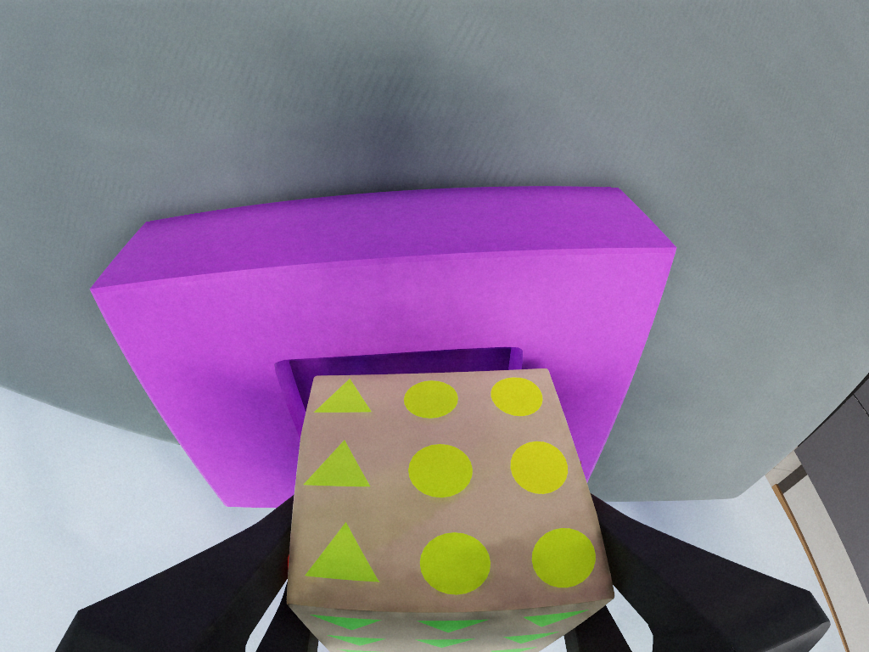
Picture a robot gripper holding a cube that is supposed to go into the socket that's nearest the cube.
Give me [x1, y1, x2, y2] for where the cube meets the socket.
[210, 112, 750, 652]
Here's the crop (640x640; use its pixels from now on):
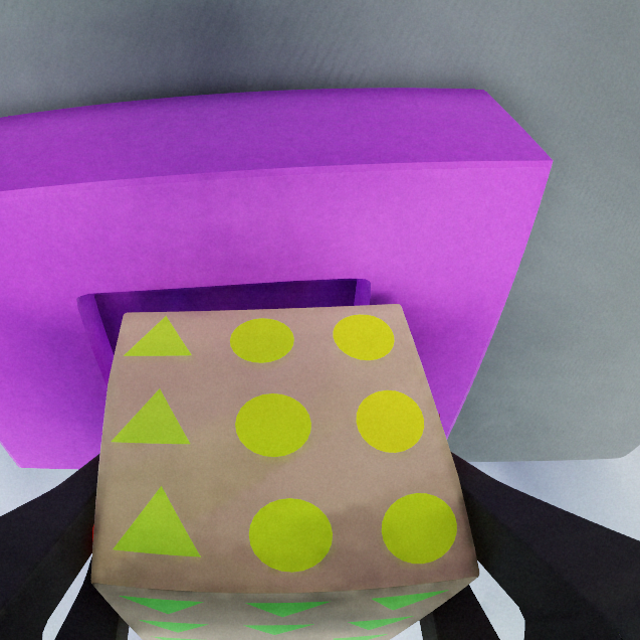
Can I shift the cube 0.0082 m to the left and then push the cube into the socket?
No. Swing the cube's rear end 3° to the right, pivoting on its leading end. Then make that move, and slide it straight in.
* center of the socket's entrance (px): (231, 379)
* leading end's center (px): (266, 391)
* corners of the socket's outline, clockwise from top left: (71, 294), (373, 274), (346, 433), (132, 447)
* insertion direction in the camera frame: [-0.08, -0.64, 0.76]
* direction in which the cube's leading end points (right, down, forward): [-0.02, -0.64, 0.77]
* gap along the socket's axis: 0.0041 m
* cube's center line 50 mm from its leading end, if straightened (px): (287, 599)
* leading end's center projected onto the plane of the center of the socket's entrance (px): (265, 377)
